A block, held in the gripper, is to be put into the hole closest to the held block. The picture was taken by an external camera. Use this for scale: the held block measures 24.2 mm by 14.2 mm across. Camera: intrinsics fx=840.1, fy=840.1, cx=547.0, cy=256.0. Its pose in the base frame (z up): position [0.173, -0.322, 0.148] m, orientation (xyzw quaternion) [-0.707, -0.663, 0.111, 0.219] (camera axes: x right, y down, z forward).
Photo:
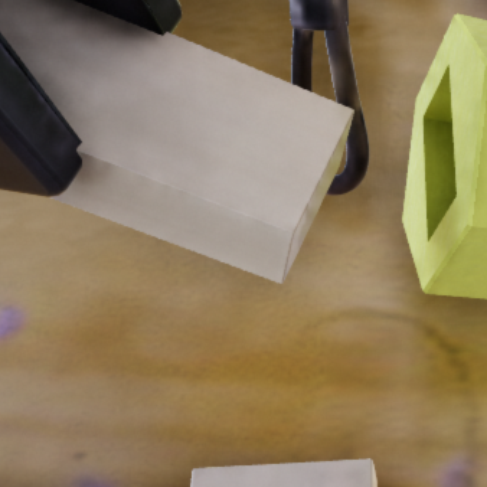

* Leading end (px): (319, 196)
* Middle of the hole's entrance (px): (438, 153)
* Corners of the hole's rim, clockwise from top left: (449, 63), (456, 195), (427, 243), (422, 117)
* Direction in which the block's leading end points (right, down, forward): [0.91, 0.37, 0.18]
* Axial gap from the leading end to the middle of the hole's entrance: 18.6 mm
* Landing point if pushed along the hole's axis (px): (441, 211)
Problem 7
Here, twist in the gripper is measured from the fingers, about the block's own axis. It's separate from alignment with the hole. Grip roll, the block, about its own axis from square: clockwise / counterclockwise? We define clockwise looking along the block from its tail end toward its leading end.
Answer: Counterclockwise
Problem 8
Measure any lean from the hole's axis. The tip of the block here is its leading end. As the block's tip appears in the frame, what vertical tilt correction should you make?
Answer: Tip tilted up
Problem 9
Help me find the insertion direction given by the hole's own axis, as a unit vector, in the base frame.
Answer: [0.00, 0.96, -0.28]
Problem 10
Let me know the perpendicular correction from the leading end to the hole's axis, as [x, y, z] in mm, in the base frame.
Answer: [-11.0, 0.0, -0.1]
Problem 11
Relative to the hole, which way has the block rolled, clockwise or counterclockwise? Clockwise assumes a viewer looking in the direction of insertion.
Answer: Counterclockwise
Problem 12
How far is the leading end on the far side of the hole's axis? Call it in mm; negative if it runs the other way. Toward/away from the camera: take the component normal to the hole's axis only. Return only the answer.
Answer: -6.2
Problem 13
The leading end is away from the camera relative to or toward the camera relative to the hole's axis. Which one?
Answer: Toward
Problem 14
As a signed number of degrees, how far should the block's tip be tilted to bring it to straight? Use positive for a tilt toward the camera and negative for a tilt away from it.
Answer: -14.0°
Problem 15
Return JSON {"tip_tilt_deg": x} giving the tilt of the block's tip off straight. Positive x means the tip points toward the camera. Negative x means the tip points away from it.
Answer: {"tip_tilt_deg": 14.0}
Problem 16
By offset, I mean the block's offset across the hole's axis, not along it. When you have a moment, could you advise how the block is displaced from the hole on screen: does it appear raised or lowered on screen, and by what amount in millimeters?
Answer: Lowered, 9.1 mm
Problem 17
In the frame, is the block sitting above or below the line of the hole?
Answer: Below
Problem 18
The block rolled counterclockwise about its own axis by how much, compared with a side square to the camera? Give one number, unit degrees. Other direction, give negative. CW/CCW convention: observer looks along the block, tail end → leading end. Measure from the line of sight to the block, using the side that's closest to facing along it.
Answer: +34.8
